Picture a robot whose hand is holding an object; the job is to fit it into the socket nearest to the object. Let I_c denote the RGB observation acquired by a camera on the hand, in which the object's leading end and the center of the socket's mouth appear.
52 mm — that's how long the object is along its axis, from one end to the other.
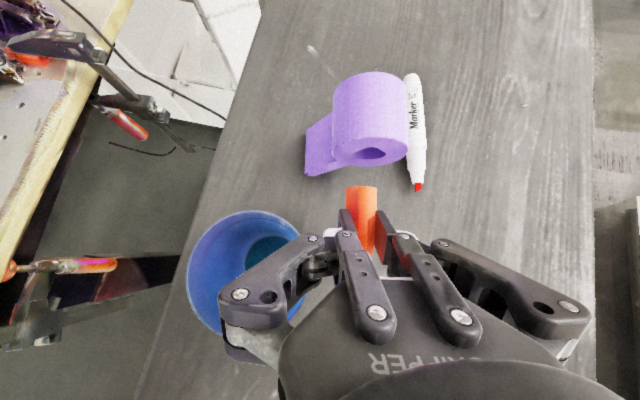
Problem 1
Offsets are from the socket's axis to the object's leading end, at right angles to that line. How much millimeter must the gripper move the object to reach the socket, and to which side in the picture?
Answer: 5.8 mm to the right
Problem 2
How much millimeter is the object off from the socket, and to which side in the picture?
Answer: 5.8 mm to the left
